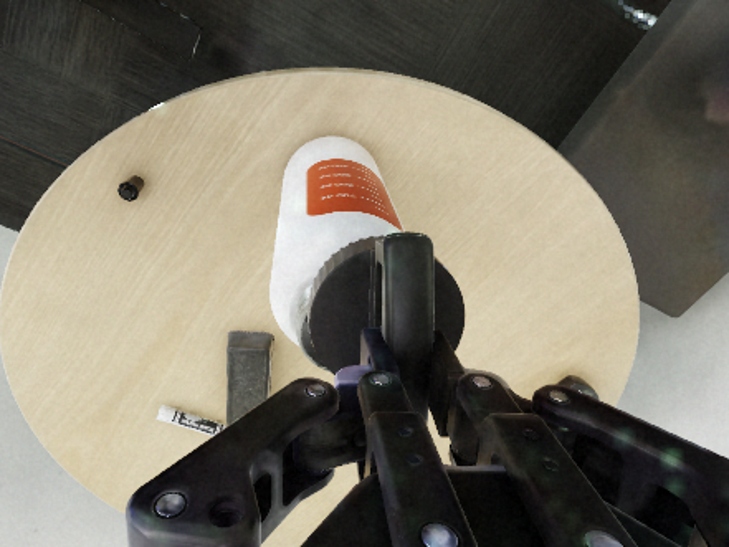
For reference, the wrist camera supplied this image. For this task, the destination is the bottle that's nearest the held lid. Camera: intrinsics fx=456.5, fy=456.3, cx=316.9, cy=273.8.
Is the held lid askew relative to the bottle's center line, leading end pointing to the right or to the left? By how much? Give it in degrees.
left, 3°
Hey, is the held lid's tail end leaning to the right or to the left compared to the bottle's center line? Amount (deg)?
right, 3°
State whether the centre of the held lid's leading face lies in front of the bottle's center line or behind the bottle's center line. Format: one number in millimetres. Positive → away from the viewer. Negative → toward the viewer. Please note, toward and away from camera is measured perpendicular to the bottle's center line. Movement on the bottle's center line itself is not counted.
-22
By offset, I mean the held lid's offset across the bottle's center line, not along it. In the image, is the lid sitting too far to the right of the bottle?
Yes
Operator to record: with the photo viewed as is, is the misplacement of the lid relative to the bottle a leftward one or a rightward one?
Rightward
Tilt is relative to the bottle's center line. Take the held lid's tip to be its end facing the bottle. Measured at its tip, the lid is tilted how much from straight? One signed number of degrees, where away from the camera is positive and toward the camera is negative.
+13°
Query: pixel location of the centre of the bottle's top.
(352, 335)
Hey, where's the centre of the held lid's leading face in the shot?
(379, 305)
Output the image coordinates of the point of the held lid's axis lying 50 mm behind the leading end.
(400, 354)
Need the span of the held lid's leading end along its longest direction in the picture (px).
145 px
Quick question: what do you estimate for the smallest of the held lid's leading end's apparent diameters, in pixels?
134 px
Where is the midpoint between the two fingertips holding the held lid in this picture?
(400, 352)
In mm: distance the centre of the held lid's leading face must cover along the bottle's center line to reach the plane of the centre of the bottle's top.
9 mm
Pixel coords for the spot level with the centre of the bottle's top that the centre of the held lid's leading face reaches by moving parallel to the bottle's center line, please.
(377, 295)
